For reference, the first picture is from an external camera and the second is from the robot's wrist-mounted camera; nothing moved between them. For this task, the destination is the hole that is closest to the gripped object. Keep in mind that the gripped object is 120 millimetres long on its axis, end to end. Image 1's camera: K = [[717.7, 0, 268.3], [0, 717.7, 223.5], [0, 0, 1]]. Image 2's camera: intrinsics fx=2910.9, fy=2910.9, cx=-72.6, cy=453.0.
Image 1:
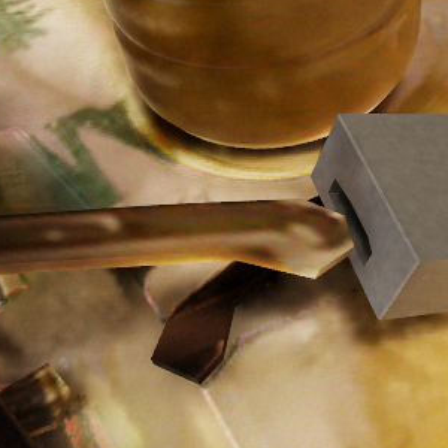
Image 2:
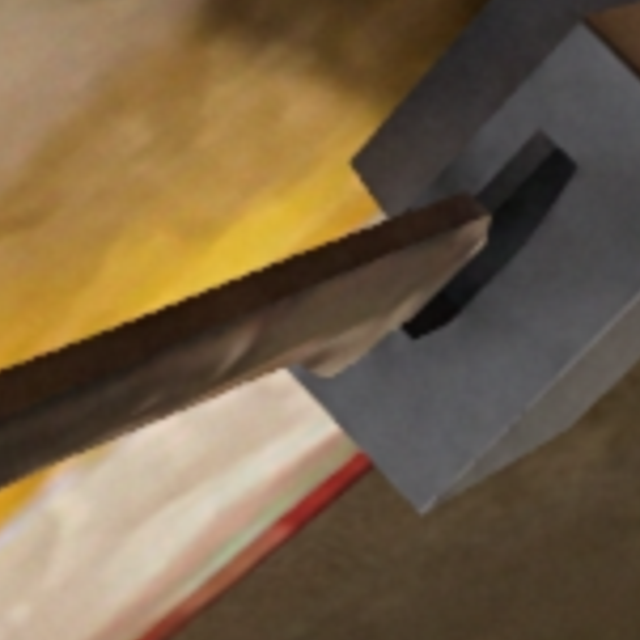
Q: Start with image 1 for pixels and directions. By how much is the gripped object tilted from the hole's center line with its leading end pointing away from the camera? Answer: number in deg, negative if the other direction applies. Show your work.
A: Leading end at (349, 232)
50 mm back along its center line: (82, 253)
If it were straight, that would be at (81, 252)
The difference has a component of 0.4 px nearer to the camera
At about 1.0 px/mm, that's 0.4 / 1.0 = 0.4 mm
Its rear end leans asin(0.4 / 50) = 0° that way
Answer: 0

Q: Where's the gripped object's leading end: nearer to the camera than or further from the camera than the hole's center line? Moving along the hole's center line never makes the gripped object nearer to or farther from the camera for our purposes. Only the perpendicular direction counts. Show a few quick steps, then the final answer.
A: Image 1: leading end at (349, 232), hole at (350, 219)
Image 2: leading end at (445, 264), hole at (479, 241)
Let g be the gap along the axis, d the offset away from image 1's camera, and s the offset downward in image 1
s ≈ 2.5 mm
In image 1 it looks 0.3 mm out along the axis: 0.86 g + 0.5 d - 0.01 s = 0.3
In image 2 it looks 0.6 mm across the axis (down is positive): -0.96 d - 0.28 s = 0.6
Solving: g = 1.2 mm, d = -1.4 mm
Answer: Nearer

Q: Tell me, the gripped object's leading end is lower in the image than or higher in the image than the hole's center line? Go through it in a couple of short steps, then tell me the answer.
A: Leading end at (349, 232), hole at (350, 219)
Gap along the axis ≈ 1.2 mm
Pushed straight in, it lands at (354, 232)
Its miss has a component of 13.2 px toward the bottom of the picture
Scale that way ≈ 5.21 px/mm
Offset = 13.2 / 5.21 = 2.5 mm
Answer: Lower
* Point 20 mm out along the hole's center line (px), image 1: (254, 225)
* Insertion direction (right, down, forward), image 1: [0.91, -0.06, 0.40]
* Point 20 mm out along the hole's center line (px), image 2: (373, 285)
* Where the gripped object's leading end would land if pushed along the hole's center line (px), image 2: (451, 261)

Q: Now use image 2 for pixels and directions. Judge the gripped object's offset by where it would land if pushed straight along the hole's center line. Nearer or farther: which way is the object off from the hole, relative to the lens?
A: Farther

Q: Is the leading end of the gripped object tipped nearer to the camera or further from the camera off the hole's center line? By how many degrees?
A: 0 degrees
